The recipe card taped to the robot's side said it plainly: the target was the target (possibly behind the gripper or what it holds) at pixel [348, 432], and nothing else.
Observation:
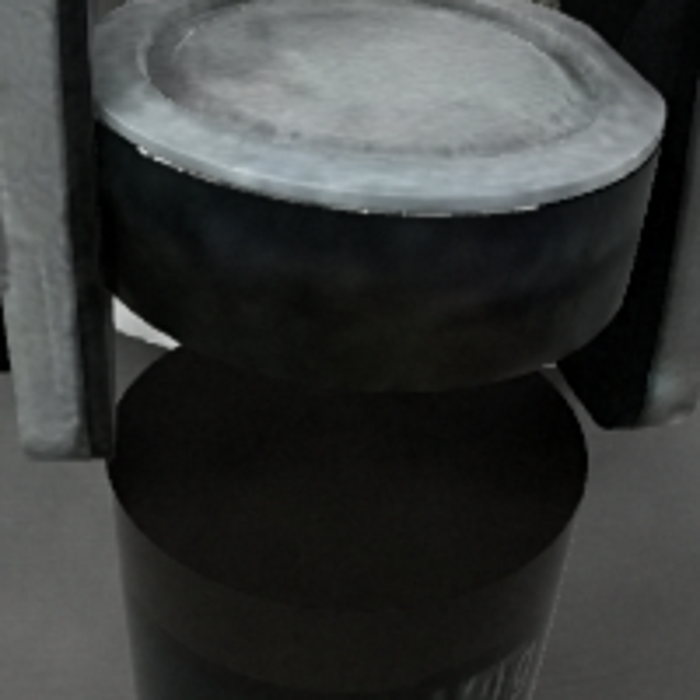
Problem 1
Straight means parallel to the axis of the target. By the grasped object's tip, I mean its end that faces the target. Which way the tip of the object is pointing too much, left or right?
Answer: It points too much to the left.

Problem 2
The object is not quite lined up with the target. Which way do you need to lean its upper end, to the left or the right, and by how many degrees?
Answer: To the left, 3°

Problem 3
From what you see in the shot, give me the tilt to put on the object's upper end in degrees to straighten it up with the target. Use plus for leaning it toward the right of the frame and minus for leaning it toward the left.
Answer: -3°

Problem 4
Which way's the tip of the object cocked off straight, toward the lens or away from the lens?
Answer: Away
